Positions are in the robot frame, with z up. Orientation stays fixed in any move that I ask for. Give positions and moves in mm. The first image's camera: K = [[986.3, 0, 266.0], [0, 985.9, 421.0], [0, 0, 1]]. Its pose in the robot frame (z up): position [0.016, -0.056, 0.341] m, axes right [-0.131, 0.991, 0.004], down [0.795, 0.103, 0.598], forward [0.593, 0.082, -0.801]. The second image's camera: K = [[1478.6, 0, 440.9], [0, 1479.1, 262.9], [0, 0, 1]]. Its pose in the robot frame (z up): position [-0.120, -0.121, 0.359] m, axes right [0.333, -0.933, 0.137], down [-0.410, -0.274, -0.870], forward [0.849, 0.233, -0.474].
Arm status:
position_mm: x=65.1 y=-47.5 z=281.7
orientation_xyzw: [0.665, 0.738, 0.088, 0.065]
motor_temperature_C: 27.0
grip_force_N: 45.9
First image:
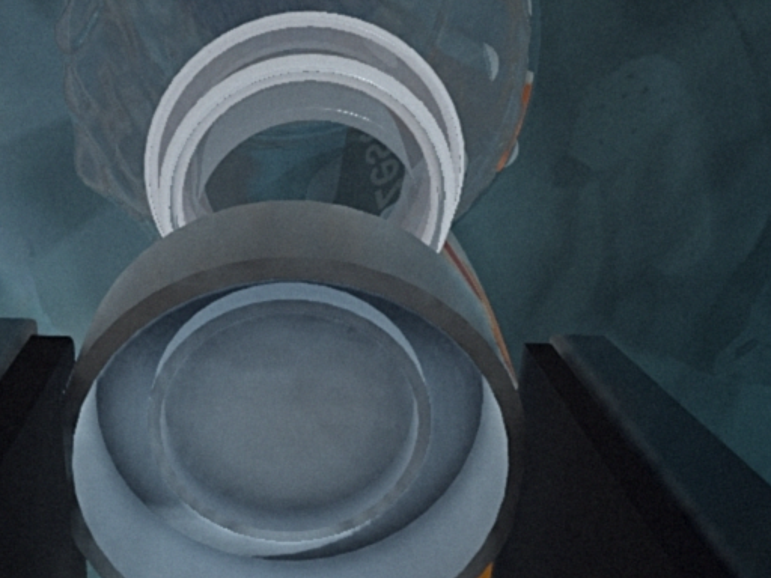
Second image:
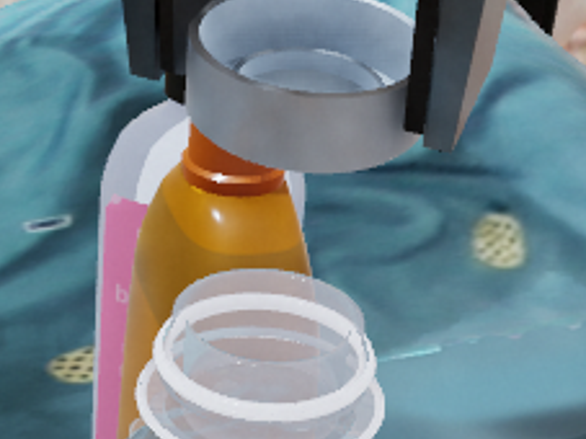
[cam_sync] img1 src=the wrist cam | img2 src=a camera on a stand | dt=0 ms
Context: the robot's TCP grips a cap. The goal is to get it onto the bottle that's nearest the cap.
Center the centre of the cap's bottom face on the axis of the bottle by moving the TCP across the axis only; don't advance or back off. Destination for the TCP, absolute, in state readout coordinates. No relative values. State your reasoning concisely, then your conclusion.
Now at x=65.1 y=-47.5 z=281.7
Move by x=2.2 y=3.4 z=0.0
x: 65.1 + 2.2 = 67.3
y: -47.5 + 3.4 = -44.1
z: 281.7 + 0.0 = 281.7
Answer: x=67.3 y=-44.1 z=281.7

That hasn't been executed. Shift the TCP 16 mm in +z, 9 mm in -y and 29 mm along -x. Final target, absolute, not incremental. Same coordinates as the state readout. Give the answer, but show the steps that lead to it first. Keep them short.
Now at x=65.1 y=-47.5 z=281.7
Move by x=-29.0 y=-9.0 z=16.0
x: 65.1 - 29.0 = 36.1
y: -47.5 - 9.0 = -56.5
z: 281.7 + 16.0 = 297.7
Answer: x=36.1 y=-56.5 z=297.7
